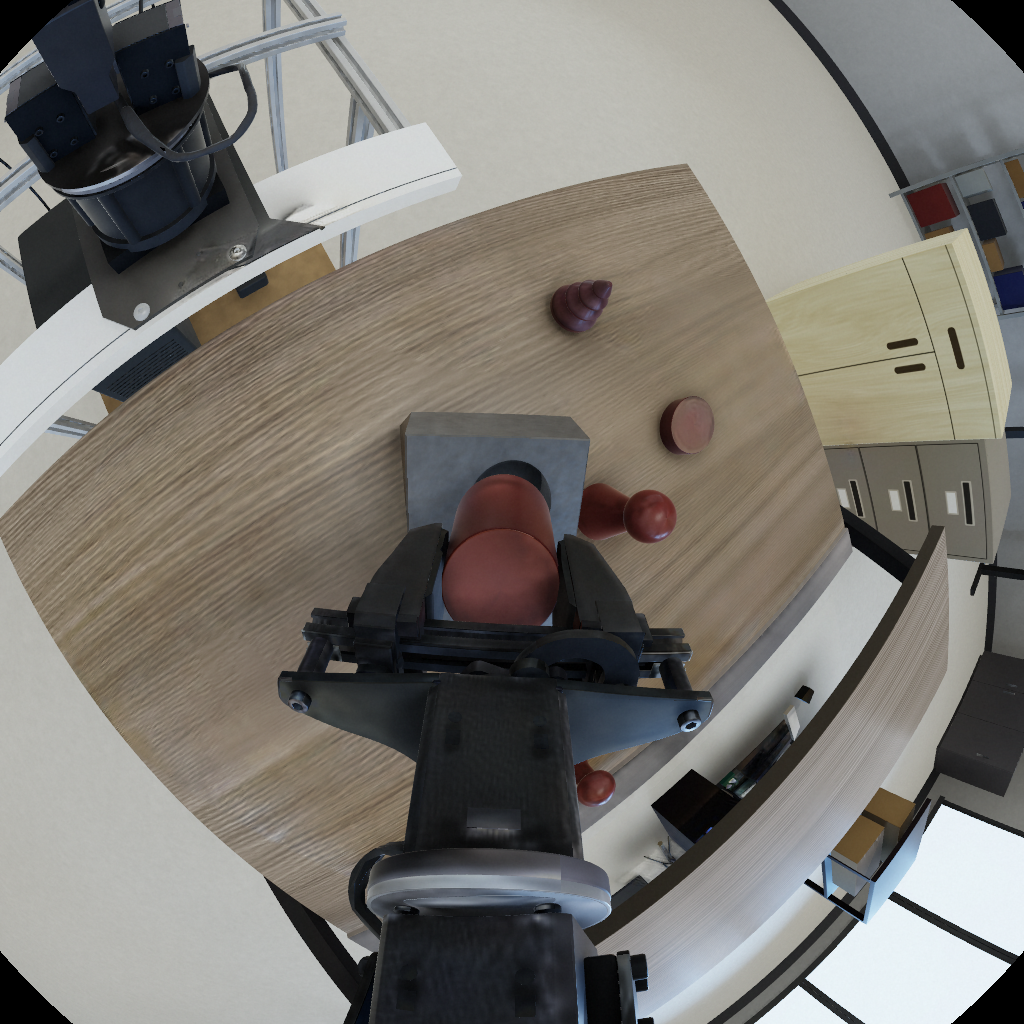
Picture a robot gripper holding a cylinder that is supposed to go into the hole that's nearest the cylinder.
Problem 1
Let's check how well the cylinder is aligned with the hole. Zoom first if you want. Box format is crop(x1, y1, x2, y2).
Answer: crop(330, 330, 630, 630)
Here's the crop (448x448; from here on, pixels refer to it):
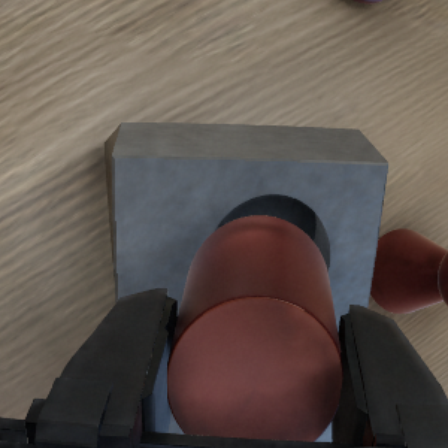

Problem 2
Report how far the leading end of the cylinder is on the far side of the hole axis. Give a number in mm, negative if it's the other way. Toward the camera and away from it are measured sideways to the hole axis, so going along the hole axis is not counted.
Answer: -8.2

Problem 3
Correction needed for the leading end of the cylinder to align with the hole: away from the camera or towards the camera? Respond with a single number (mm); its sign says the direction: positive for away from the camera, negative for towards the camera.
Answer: +8.2

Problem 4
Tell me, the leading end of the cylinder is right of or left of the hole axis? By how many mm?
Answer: 4.8 mm left

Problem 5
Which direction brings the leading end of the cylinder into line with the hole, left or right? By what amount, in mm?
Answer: 4.8 mm right

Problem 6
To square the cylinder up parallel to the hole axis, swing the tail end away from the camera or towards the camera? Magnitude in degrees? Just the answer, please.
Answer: 2° away

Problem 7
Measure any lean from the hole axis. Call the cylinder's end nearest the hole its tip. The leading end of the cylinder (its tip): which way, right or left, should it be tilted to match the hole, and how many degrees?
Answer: Left, 6°

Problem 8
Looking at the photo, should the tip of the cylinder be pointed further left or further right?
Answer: It should be pointed further left.
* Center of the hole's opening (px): (268, 263)
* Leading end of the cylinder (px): (257, 292)
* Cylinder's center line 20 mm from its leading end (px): (257, 334)
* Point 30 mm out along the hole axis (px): (283, 315)
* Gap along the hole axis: 29.8 mm
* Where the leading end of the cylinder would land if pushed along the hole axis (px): (246, 242)
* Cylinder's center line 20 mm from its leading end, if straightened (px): (267, 335)
